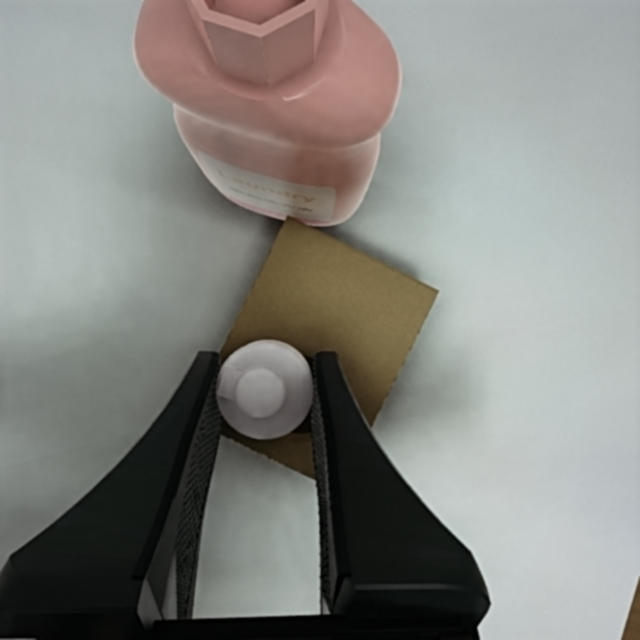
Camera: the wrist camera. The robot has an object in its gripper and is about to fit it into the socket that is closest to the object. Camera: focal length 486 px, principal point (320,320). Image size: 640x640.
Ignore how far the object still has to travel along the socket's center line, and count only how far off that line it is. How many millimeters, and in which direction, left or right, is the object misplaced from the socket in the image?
8.9 mm, left
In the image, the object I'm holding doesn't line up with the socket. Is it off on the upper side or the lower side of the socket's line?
upper
